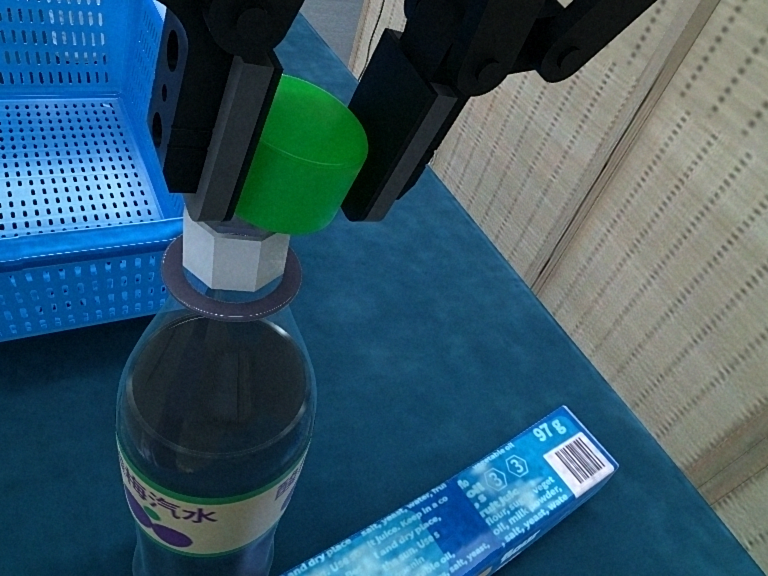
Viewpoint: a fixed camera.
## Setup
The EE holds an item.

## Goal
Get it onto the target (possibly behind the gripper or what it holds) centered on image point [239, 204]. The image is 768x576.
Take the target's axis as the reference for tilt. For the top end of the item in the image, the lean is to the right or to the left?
right
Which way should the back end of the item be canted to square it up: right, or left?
It should be canted left.
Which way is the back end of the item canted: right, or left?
It's canted right.
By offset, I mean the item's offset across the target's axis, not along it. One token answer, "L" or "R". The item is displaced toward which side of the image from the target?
R
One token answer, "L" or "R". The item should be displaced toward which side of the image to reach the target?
L
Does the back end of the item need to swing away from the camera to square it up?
Yes
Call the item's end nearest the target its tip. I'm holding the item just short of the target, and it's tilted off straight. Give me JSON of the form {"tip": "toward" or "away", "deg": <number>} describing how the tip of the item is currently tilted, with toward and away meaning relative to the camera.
{"tip": "away", "deg": 3}
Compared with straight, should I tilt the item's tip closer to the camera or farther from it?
Closer to the camera.
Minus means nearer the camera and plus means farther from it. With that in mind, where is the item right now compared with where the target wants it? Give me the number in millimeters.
+2.3 mm
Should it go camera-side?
Yes.
